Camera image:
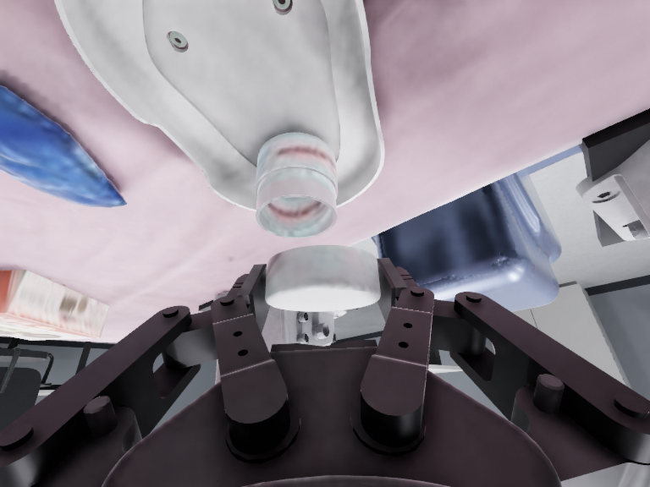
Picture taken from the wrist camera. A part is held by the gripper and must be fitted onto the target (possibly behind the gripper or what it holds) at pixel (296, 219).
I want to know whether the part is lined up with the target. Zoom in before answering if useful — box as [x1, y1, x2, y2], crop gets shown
[160, 140, 410, 390]
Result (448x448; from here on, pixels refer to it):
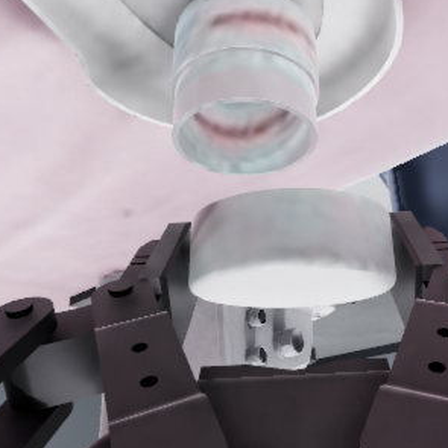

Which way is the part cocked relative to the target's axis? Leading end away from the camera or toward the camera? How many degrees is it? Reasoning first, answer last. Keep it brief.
If it were straight, the part would be seen about 67° from end-on
It's seen about 72° from end-on
Its rear end leans 72 - 67 = 5° away from the camera, so its leading end points toward the camera
Answer: toward, 5°

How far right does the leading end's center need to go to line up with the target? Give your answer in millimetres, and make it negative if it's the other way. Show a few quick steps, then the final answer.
Leading end at [290, 224], target at [245, 142]
Gap along the axis ≈ 29.5 mm
Pushed straight on, it lands at [287, 136]
Its miss has a component of 41.7 px right
Scale that way ≈ 3.21 px/mm
Offset = 41.7 / 3.21 = 13.0 mm
Answer: -13.0

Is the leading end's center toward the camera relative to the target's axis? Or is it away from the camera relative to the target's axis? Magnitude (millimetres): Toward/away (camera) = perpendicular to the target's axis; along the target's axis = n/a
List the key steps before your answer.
Leading end at [290, 224], target at [245, 142]
Gap along the axis ≈ 29.5 mm
Pushed straight on, it lands at [287, 136]
Its miss has a component of 5.7 px toward the camera
Scale that way ≈ 1.72 px/mm
Offset = 5.7 / 1.72 = 3.3 mm
Answer: toward, 3.3 mm
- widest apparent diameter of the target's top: 145 px
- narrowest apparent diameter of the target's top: 77 px
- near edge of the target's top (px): [241, 98]
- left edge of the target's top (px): [171, 143]
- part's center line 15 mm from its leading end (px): [292, 276]
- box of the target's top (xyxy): [172, 98, 317, 176]
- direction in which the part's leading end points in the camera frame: [-0.03, -0.92, 0.38]
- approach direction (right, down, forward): [-0.04, -0.89, 0.46]
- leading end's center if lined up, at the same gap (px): [245, 229]
